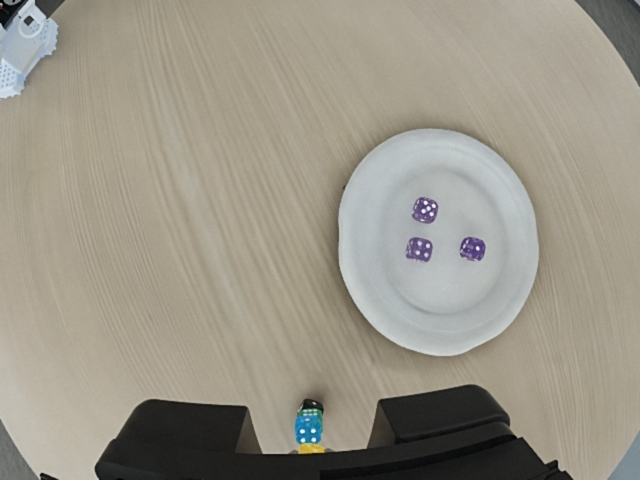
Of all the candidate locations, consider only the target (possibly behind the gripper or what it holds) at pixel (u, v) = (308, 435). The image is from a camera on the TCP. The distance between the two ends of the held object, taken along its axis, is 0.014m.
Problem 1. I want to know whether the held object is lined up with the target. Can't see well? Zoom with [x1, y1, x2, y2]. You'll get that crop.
[280, 380, 380, 480]
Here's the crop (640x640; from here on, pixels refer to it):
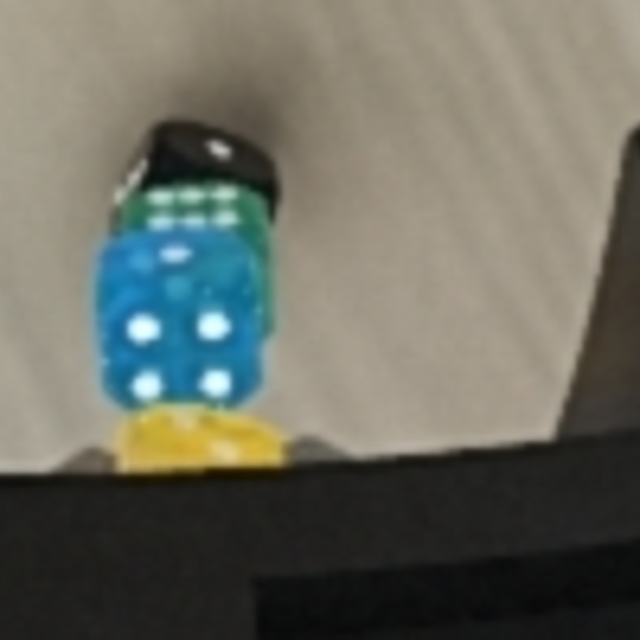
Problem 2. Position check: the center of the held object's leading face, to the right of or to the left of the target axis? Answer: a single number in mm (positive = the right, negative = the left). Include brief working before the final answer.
Leading end at [191, 471], target at [180, 356]
Gap along the axis ≈ 15.6 mm
Pushed straight on, it lands at [186, 381]
Its miss has a component of 4.3 px to the right
Scale that way ≈ 11.7 px/mm
Offset = 4.3 / 11.7 = 0.4 mm
Final answer: 0.4
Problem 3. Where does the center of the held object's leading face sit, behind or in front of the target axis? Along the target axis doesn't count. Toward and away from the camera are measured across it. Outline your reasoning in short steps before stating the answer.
Leading end at [191, 471], target at [180, 356]
Gap along the axis ≈ 15.6 mm
Pushed straight on, it lands at [186, 381]
Its miss has a component of 24.3 px away from the viewer
Scale that way ≈ 9.55 px/mm
Offset = 24.3 / 9.55 = 2.5 mm
Final answer: Behind
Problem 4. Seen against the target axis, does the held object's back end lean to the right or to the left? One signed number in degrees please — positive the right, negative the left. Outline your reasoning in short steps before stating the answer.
Leading end at [191, 471]
10 mm back along its center line: [195, 538]
If it were straight, that would be at [195, 537]
The difference has a component of 0.7 px to the right
At about 13.47 px/mm, that's 0.7 / 13.47 = 0.1 mm
Its back end leans asin(0.1 / 10) = 1° that way, so its leading end points to the left
Final answer: 1
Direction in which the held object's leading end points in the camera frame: [-0.06, 0.11, 0.99]
